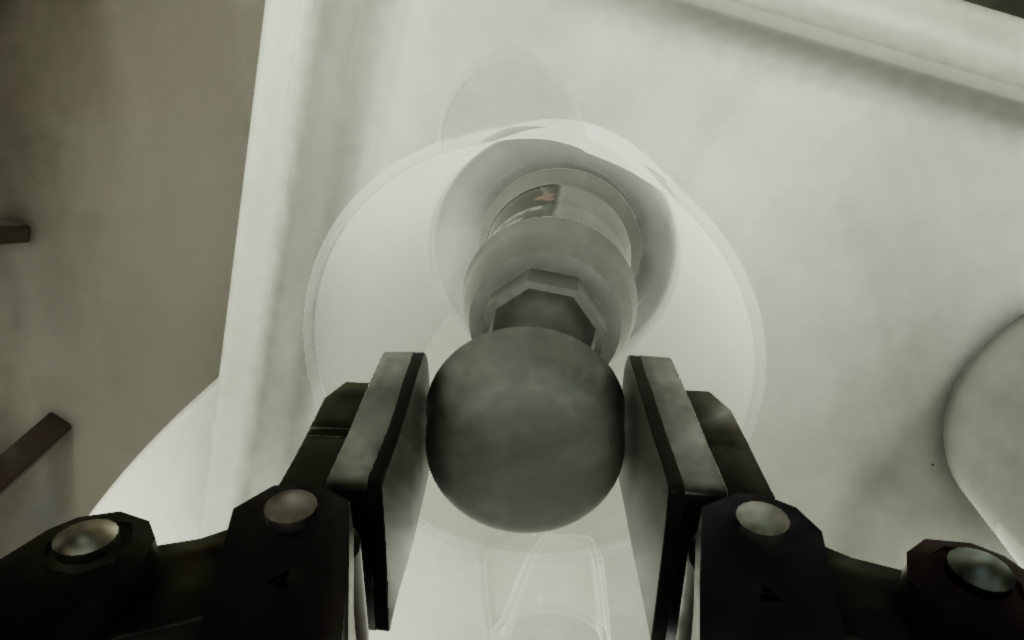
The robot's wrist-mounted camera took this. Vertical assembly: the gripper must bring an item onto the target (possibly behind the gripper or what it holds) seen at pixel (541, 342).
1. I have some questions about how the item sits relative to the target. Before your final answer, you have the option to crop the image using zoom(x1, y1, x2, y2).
zoom(380, 250, 730, 600)
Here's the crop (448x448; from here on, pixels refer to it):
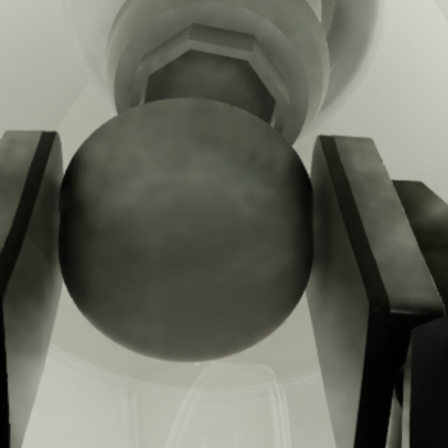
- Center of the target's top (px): (206, 118)
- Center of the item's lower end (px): (186, 215)
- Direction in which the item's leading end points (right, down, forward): [0.03, -0.40, 0.92]
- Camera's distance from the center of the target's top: 14.4 cm
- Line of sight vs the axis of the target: 23°
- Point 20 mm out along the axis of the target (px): (194, 176)
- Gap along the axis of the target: 31 mm
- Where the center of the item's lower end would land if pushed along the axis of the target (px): (205, 118)
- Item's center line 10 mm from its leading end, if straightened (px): (177, 257)
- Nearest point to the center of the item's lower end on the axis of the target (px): (186, 214)
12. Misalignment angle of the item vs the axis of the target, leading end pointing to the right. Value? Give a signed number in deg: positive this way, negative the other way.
-5
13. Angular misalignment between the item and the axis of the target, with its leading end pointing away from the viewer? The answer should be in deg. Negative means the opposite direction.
-1
